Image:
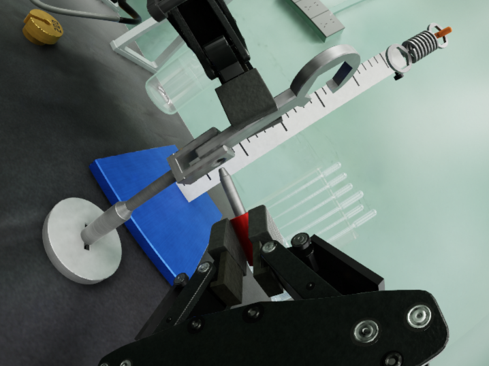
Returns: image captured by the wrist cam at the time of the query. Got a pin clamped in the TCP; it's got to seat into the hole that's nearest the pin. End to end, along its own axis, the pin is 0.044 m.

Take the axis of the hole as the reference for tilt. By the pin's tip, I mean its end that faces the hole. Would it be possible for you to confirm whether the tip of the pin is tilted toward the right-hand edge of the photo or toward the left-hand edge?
It is tilted toward the right-hand edge.
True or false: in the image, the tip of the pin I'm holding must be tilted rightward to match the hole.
False
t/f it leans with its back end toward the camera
false
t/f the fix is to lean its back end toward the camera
true
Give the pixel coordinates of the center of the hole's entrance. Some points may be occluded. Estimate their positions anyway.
(218, 162)
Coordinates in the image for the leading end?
(221, 168)
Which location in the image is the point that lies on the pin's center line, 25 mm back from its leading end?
(244, 221)
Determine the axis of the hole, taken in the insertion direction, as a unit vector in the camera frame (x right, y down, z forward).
[-0.46, -0.87, 0.21]
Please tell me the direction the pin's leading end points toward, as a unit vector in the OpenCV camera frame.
[-0.39, -0.91, 0.12]
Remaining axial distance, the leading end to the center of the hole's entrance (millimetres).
2 mm
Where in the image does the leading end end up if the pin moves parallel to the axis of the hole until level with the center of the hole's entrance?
(218, 164)
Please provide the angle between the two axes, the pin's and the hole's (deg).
7°
